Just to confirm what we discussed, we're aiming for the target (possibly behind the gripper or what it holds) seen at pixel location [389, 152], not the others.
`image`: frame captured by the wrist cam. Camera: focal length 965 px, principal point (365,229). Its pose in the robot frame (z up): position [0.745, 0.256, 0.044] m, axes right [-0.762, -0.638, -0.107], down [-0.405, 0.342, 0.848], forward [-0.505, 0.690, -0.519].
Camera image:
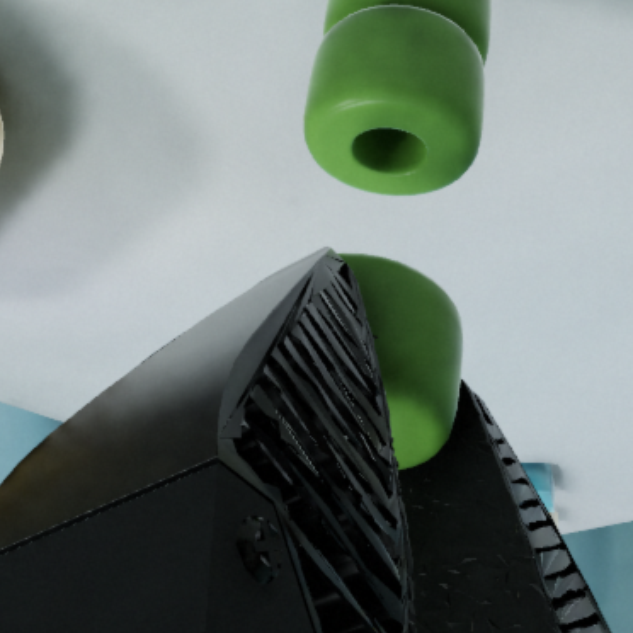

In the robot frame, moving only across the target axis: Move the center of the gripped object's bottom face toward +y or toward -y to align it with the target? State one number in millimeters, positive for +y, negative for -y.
-0.7

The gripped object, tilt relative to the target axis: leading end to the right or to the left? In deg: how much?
Right, 3.0°

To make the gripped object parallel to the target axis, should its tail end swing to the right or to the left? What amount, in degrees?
Right, 3.0°

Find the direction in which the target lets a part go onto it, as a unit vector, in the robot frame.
[0.00, 0.00, -1.00]

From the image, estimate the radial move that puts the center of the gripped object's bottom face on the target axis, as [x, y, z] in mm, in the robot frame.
[-0.4, -0.7, 0.0]

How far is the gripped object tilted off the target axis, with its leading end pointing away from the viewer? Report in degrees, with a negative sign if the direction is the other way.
+7.7

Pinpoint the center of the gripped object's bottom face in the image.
(366,306)

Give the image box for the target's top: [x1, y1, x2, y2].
[306, 98, 472, 199]

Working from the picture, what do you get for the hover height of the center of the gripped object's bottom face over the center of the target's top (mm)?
26.5 mm

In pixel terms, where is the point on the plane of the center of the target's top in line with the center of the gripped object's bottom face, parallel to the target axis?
(384,153)
